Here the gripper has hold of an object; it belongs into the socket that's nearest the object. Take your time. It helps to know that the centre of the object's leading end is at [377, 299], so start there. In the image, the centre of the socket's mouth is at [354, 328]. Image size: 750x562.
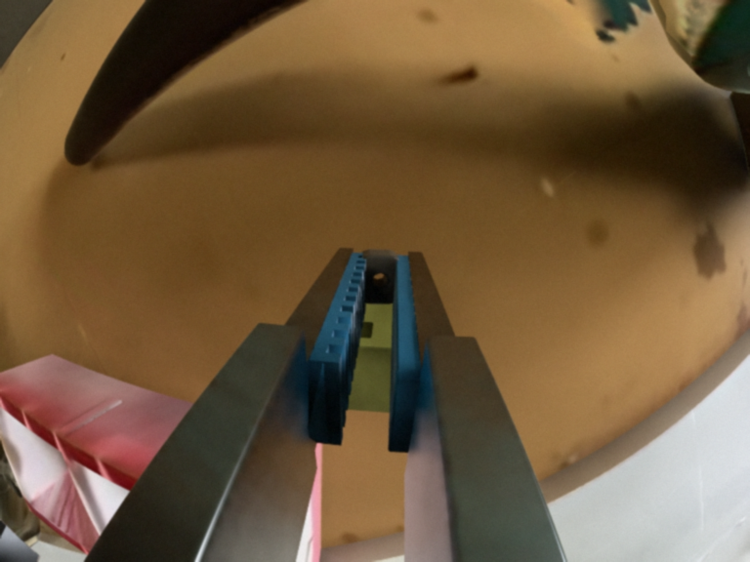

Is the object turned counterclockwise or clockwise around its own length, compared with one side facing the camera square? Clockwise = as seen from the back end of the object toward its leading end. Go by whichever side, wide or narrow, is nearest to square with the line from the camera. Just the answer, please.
Counterclockwise

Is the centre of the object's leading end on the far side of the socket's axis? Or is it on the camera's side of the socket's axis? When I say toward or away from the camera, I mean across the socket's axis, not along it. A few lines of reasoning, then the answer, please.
Leading end at [377, 299], socket at [354, 328]
Gap along the axis ≈ 14.0 mm
Pushed straight in, it lands at [376, 342]
Its miss has a component of 13.0 px towards the camera
Scale that way ≈ 2.11 px/mm
Offset = 13.0 / 2.11 = 6.2 mm
Answer: Camera's side

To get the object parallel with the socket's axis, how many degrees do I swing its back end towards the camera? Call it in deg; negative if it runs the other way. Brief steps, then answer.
If it were straight, the object would be seen about 59° from end-on
It's seen about 68° from end-on
Its back end leans 68 - 59 = 9° away from the camera, so its leading end points towards the camera
Answer: 9

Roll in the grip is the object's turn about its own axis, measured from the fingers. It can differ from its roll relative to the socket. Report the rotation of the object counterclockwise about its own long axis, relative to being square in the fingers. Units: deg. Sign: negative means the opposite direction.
8

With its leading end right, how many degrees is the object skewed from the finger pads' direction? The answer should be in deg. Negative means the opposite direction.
0

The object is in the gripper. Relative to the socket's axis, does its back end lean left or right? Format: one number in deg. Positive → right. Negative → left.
1

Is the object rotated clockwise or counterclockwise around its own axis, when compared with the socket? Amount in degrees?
Counterclockwise, 8 deg

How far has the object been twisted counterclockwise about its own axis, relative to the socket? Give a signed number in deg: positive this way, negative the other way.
8
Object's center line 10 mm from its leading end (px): [379, 262]
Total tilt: 9 deg
